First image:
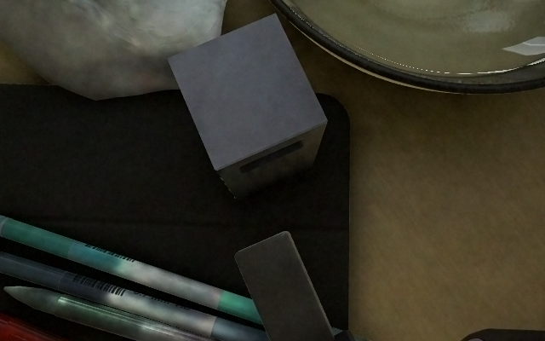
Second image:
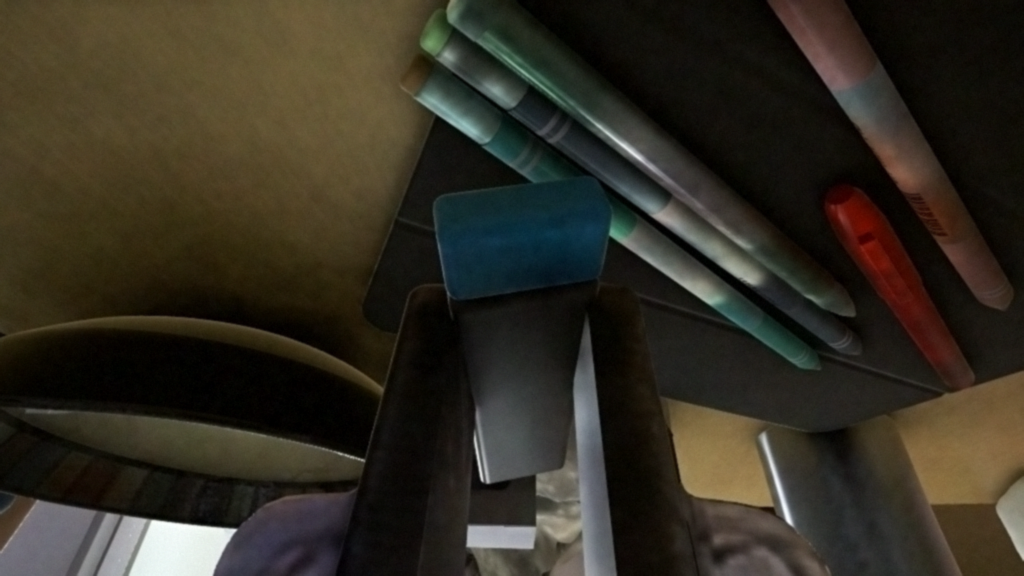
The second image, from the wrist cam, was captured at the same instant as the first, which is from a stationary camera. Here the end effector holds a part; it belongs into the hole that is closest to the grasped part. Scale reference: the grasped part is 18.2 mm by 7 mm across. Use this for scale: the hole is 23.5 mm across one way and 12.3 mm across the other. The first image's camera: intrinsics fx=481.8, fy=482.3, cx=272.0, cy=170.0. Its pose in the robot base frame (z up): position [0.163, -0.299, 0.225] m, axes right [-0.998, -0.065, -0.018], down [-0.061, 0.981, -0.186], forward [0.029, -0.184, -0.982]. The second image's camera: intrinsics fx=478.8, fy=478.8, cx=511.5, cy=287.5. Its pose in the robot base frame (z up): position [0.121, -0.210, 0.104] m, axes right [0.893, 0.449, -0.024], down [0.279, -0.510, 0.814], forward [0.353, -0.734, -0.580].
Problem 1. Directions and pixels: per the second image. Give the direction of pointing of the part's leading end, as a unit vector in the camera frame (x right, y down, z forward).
[0.01, 0.65, 0.76]
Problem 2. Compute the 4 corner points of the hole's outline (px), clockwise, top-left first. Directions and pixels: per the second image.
(425, 440), (511, 442), (509, 490), (418, 487)
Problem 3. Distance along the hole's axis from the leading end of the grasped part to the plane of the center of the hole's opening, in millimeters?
24 mm
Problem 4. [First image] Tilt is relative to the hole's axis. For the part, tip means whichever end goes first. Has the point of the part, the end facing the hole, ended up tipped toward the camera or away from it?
Toward the camera
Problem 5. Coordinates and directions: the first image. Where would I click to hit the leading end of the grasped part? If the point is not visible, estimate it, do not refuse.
(260, 241)
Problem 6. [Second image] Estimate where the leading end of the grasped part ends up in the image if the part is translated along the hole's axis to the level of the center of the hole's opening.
(521, 489)
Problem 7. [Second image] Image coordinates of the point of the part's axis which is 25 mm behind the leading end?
(521, 409)
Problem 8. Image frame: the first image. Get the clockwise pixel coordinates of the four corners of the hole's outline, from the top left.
(238, 167), (305, 138), (303, 147), (241, 174)
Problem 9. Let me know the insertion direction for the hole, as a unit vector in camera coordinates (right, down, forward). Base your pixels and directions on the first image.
[-0.41, -0.90, 0.18]
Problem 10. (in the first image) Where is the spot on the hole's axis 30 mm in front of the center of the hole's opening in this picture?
(310, 240)
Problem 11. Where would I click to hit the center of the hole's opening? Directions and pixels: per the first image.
(272, 156)
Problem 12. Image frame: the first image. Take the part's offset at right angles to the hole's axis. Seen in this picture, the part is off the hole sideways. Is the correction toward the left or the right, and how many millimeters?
Toward the right, 14 mm
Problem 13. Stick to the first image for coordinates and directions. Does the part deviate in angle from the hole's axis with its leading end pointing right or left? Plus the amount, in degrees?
0 deg
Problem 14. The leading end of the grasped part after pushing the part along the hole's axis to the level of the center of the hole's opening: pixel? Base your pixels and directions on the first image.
(230, 171)
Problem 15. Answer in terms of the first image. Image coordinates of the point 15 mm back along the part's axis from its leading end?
(280, 286)
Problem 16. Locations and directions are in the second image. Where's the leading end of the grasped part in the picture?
(520, 462)
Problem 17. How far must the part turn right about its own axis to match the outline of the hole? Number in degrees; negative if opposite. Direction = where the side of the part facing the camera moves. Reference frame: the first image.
13
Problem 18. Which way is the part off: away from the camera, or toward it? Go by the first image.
toward
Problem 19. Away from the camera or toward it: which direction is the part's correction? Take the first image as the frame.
Away from the camera.
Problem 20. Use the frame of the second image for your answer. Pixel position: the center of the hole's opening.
(466, 464)
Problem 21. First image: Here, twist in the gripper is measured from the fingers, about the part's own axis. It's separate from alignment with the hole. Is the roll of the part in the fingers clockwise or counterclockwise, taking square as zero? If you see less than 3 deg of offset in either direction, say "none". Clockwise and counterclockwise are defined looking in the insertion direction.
Counterclockwise
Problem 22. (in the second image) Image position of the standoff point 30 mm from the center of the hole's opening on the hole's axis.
(452, 425)
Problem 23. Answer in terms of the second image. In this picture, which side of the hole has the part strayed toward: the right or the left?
It has strayed toward the right.
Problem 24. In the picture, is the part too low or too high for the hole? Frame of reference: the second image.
It's too low in the picture.
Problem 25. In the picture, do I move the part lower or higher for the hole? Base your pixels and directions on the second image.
Move it higher in the picture.
